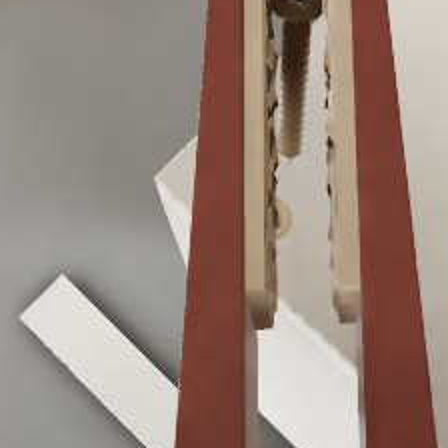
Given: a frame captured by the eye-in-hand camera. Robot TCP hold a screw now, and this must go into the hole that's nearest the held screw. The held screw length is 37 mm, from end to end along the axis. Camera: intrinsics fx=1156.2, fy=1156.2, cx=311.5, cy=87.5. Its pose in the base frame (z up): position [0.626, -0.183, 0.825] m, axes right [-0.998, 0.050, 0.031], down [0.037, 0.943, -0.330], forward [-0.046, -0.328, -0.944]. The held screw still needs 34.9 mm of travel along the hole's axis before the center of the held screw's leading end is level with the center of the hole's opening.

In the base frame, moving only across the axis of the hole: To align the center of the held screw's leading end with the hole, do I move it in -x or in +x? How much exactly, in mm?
2.8 mm +x

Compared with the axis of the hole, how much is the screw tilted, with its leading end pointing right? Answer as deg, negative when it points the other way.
-1

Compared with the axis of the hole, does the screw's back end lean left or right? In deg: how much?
1° right

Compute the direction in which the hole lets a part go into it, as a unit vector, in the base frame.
[0.00, 0.00, -1.00]

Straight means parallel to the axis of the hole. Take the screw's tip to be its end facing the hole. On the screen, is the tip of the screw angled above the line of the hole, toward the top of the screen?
No

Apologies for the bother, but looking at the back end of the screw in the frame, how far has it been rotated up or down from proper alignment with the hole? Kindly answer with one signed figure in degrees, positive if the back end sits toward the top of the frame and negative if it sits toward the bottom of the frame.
+17°

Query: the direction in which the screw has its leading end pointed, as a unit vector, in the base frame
[0.03, 0.29, -0.96]

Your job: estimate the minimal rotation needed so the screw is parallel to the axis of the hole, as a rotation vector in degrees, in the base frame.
[-17, 2, 0]

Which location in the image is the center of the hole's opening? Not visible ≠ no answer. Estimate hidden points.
(270, 218)

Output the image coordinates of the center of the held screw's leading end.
(289, 166)

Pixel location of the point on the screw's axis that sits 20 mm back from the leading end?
(293, 81)

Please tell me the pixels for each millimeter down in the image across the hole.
5.8

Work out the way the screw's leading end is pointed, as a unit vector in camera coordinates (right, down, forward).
[-0.05, 0.59, 0.80]

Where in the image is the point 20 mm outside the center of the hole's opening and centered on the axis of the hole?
(269, 189)

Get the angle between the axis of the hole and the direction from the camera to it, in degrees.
13

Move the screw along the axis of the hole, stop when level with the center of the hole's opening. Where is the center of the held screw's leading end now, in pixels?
(286, 220)

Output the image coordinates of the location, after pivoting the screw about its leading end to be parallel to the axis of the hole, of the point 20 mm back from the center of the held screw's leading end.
(291, 123)
